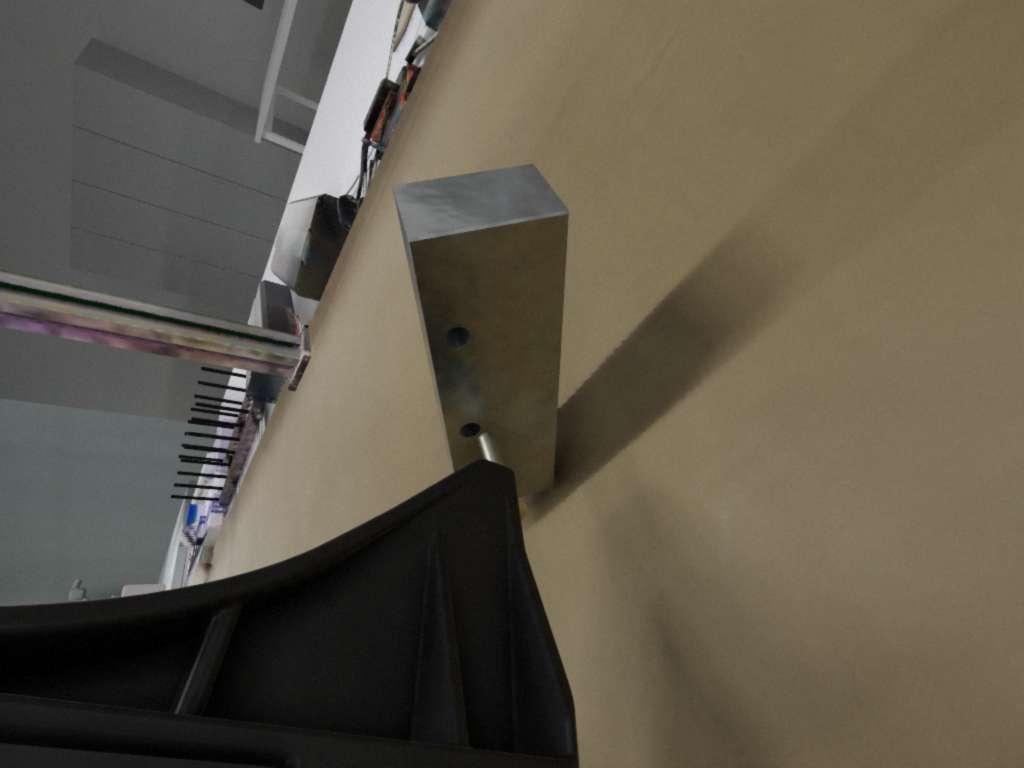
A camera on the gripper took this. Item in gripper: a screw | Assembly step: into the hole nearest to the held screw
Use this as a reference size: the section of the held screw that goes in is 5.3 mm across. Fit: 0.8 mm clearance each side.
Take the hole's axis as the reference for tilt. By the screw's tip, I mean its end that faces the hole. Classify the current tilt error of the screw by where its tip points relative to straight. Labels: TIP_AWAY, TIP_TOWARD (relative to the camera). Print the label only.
TIP_TOWARD
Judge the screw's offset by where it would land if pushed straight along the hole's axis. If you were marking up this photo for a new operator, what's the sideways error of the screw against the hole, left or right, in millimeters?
Right, 4.0 mm
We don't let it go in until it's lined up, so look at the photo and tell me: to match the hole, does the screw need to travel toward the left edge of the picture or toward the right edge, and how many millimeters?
Toward the left edge, 4.0 mm
